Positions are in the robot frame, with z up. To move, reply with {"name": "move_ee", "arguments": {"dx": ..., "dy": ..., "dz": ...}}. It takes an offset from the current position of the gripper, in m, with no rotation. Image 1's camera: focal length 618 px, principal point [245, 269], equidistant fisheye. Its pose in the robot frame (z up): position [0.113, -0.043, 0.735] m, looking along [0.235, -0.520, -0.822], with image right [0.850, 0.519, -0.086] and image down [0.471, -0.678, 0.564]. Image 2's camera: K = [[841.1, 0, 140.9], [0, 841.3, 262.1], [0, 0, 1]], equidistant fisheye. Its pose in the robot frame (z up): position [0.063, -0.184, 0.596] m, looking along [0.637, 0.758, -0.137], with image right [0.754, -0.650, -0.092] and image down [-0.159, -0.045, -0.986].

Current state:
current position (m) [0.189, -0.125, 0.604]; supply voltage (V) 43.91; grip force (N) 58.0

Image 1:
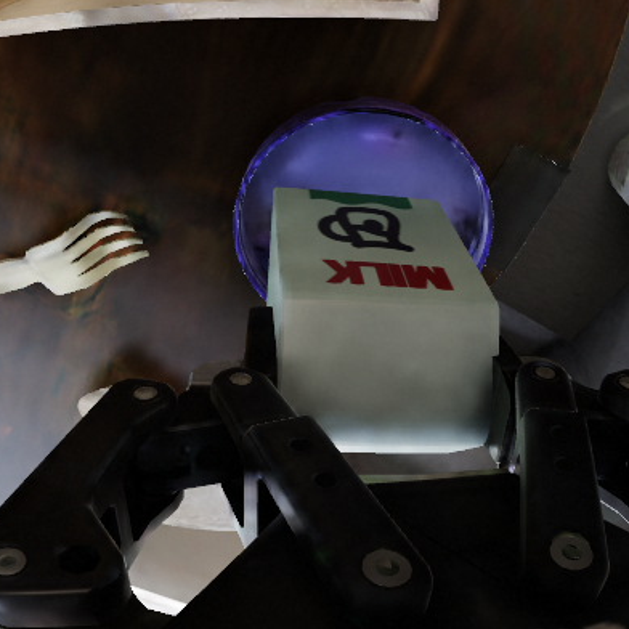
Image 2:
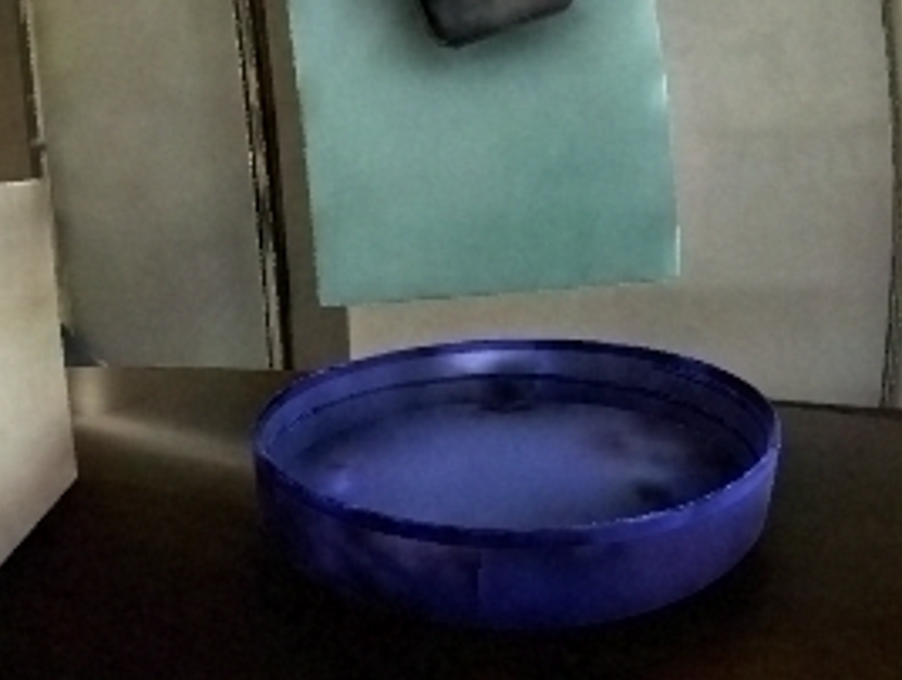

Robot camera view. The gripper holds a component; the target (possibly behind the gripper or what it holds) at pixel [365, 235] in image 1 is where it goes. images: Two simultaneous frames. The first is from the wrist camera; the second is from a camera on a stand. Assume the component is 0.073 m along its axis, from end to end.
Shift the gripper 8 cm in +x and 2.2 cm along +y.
{"name": "move_ee", "arguments": {"dx": 0.080, "dy": 0.022, "dz": 0.000}}
